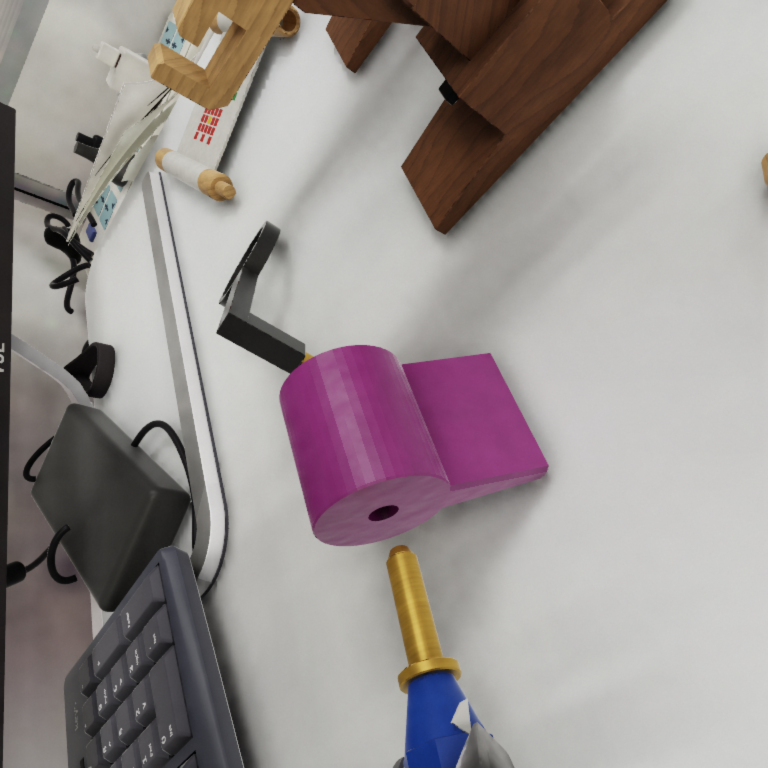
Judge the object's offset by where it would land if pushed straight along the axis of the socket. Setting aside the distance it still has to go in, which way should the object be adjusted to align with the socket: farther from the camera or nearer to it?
Farther
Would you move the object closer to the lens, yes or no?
No
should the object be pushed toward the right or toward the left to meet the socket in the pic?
toward the left
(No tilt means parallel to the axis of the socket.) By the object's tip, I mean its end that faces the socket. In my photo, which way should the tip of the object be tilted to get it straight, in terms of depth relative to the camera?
Toward the camera
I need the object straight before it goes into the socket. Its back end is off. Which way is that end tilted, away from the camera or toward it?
Toward the camera.
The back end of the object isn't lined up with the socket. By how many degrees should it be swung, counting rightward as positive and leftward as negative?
+4°
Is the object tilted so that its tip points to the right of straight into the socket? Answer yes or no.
yes
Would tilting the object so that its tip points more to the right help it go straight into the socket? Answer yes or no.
no
